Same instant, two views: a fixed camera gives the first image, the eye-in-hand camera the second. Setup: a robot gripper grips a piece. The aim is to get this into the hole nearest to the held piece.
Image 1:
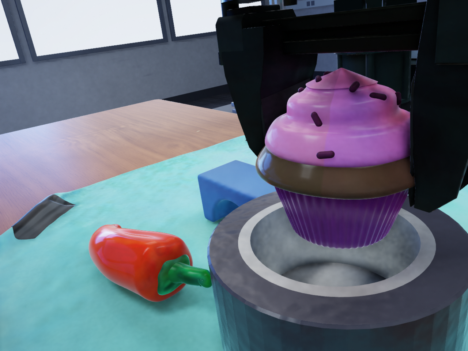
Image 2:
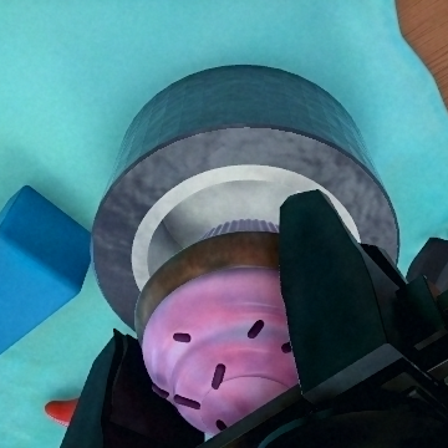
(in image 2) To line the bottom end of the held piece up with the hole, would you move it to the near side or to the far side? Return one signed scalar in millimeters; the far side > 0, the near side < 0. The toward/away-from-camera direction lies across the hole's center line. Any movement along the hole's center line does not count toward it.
2.8
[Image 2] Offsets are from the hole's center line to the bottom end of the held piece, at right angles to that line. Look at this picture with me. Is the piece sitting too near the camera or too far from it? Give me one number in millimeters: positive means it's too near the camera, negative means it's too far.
+2.8 mm
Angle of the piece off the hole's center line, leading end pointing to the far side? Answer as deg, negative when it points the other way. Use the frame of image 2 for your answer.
1
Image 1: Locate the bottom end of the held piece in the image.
[339, 225]
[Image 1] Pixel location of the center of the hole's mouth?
[330, 234]
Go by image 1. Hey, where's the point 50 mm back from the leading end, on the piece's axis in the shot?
[340, 70]
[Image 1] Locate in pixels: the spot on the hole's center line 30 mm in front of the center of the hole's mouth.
[328, 148]
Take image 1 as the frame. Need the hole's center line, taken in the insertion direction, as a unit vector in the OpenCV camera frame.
[0.12, 0.92, 0.37]
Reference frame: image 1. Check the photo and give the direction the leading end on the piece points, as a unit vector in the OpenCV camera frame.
[0.09, 0.93, 0.36]
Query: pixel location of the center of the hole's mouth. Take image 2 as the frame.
[247, 265]
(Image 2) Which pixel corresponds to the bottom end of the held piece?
[248, 264]
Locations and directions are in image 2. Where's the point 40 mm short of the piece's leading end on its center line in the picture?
[250, 386]
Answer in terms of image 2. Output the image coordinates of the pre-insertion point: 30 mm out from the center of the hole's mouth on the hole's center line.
[250, 350]
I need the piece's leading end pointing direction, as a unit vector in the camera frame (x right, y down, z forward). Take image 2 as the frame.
[-0.03, -0.56, 0.83]
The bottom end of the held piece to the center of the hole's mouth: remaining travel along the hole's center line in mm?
2.9 mm
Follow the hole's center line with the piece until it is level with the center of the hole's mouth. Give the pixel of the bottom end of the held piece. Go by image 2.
[247, 257]
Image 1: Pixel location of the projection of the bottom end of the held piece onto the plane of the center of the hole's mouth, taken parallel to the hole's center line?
[339, 233]
